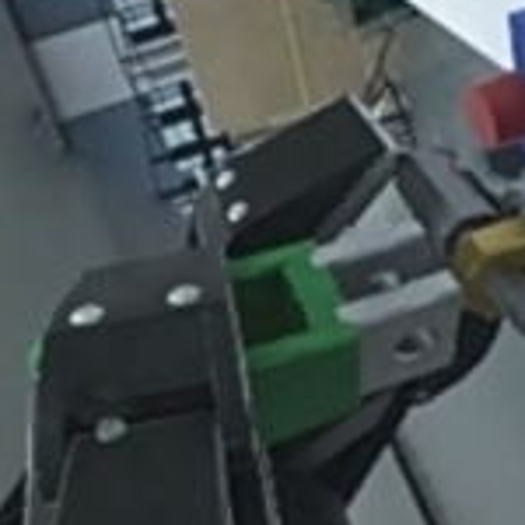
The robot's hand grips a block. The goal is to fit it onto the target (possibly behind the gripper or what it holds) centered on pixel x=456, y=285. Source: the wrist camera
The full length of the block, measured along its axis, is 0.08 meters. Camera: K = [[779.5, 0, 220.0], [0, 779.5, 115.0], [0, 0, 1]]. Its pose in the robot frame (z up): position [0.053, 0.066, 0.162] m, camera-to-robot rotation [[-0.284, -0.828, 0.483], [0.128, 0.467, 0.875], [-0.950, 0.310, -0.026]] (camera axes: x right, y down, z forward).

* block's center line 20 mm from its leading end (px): [342, 321]
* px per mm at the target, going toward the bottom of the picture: 5.1
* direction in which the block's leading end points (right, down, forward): [0.95, -0.28, 0.14]
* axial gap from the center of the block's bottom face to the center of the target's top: 5 mm
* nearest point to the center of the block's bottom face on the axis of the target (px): [433, 293]
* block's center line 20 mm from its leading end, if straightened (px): [340, 321]
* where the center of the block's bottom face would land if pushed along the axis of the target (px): [457, 281]
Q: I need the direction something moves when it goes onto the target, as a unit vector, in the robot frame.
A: [0.00, 0.00, -1.00]
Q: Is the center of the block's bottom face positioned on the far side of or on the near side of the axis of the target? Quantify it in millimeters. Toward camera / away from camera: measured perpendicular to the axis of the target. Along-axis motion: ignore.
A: Can't tell exactly from this view: somewhere between 5 mm to the near side and 8 mm to the far side. A closer look or another angle would help.
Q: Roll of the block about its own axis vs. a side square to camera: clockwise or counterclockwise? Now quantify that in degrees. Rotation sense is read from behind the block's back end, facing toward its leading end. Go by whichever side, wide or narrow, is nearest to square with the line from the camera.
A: counterclockwise, 31°
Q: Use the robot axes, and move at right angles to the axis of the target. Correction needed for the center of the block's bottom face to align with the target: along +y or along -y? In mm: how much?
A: Hard to tell from this view: somewhere between 3 mm -y and 7 mm +y. I'd look again from closer, or from another side.
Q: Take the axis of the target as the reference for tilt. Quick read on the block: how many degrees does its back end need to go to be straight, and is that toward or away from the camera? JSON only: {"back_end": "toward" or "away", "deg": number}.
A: {"back_end": "away", "deg": 7}
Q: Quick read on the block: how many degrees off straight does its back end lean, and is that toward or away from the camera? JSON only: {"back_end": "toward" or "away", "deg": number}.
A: {"back_end": "toward", "deg": 7}
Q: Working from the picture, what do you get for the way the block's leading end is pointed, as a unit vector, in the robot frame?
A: [0.03, 0.11, -0.99]
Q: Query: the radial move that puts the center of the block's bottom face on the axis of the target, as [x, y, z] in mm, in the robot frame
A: [-0.2, 2.0, 0.0]
